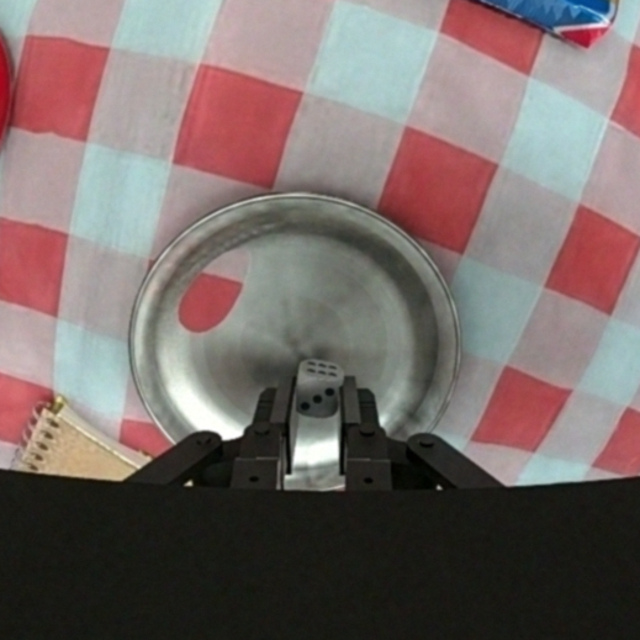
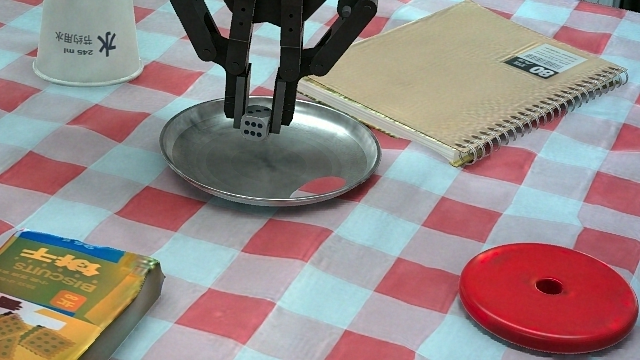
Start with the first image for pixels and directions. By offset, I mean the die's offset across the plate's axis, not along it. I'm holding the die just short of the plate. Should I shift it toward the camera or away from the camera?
I should shift it toward the camera.
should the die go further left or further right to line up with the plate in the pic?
further left
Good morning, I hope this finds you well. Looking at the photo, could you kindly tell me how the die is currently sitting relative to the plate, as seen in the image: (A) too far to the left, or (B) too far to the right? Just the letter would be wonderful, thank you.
B
